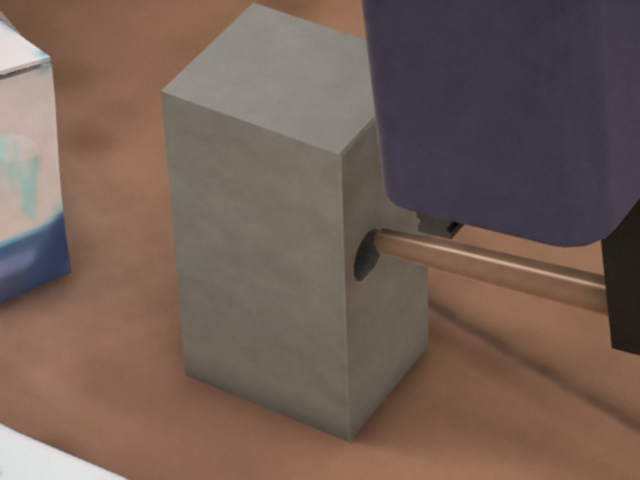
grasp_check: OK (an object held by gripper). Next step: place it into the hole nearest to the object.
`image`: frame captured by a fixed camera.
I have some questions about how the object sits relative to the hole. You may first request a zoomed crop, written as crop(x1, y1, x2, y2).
crop(340, 100, 520, 280)
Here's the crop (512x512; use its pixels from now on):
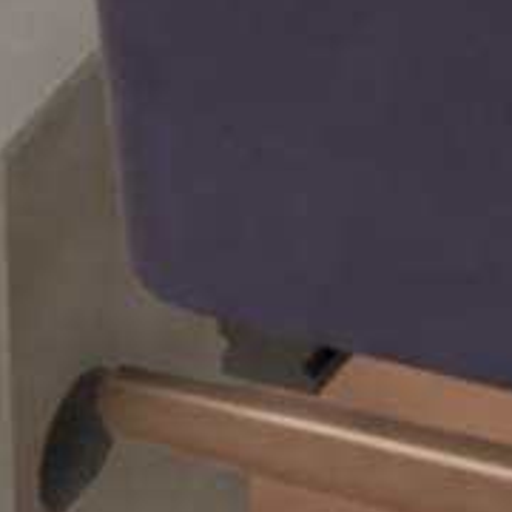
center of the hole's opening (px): (80, 439)
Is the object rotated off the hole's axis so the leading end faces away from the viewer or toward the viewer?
away
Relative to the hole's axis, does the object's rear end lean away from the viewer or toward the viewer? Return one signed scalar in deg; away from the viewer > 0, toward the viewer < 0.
-4
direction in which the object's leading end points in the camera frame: [-0.86, -0.21, 0.47]
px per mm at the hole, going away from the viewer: 4.8
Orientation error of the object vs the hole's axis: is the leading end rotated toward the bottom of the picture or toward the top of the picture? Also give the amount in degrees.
6° down
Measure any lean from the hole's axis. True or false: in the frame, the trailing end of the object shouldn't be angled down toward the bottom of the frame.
False
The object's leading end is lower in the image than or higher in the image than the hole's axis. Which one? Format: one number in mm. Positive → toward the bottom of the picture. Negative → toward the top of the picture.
-4
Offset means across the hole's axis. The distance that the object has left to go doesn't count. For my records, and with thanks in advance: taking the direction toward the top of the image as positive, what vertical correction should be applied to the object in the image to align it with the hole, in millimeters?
-4 mm
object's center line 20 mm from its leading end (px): (321, 449)
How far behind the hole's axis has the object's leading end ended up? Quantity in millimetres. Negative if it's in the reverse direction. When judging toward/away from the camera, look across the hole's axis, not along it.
-4
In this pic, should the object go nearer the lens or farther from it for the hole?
Farther
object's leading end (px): (103, 395)
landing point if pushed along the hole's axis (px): (80, 387)
